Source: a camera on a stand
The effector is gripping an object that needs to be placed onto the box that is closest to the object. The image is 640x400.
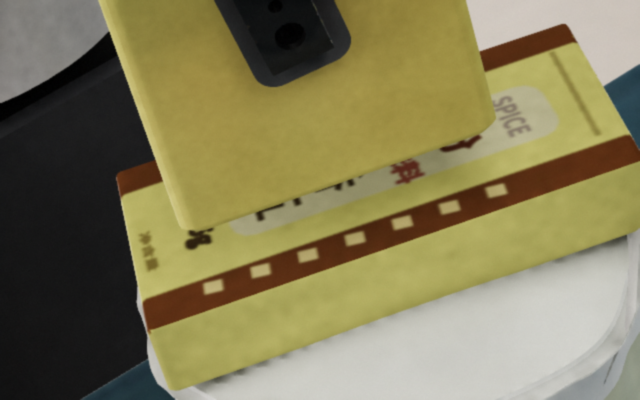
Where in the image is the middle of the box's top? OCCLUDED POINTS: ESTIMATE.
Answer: (367, 167)
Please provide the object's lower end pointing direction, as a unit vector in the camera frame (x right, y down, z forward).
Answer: [0.25, 0.74, 0.63]
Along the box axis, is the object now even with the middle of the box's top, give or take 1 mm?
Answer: No
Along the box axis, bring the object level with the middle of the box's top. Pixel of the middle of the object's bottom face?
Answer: (329, 161)
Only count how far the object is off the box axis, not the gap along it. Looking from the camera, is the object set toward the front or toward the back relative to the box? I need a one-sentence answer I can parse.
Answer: It is set toward the back.
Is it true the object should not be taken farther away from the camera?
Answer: Yes
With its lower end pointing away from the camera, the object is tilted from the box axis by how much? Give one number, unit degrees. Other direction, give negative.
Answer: 0
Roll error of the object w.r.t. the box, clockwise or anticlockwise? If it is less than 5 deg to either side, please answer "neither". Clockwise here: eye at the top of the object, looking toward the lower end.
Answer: neither
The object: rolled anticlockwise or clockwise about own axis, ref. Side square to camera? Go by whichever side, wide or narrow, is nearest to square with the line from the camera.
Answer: Anticlockwise
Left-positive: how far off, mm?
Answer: 8.1 mm
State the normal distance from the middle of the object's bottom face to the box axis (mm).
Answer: 10.6
